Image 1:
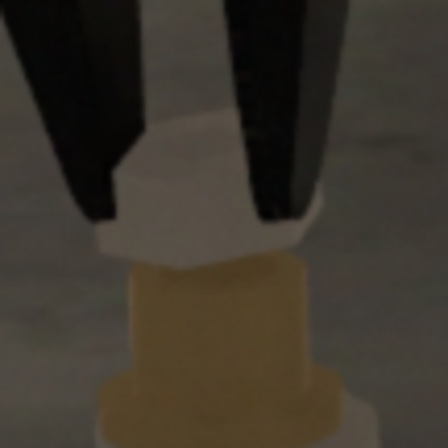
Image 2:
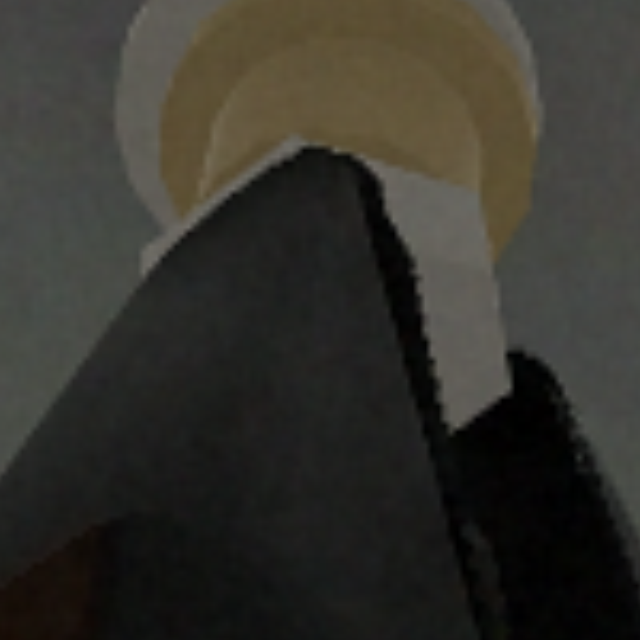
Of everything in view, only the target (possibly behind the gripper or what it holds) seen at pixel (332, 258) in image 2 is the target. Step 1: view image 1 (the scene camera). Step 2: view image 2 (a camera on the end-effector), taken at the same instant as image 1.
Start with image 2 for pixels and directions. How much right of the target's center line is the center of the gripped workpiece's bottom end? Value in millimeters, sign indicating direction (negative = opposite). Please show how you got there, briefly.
Leading end at (329, 302), target at (332, 258)
Gap along the axis ≈ 2.1 mm
Pushed straight on, it lands at (333, 268)
Its miss has a component of 3.0 px right
Scale that way ≈ 29.08 px/mm
Offset = 3.0 / 29.08 = 0.1 mm
Answer: 0.1
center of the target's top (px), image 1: (217, 268)
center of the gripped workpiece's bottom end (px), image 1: (211, 229)
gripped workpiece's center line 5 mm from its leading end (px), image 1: (201, 144)
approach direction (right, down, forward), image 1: [0.07, 0.93, 0.37]
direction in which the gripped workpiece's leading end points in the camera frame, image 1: [0.15, 0.90, 0.41]
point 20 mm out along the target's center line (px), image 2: (278, 634)
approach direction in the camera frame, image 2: [0.02, -0.57, 0.82]
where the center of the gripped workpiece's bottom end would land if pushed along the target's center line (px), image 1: (212, 267)
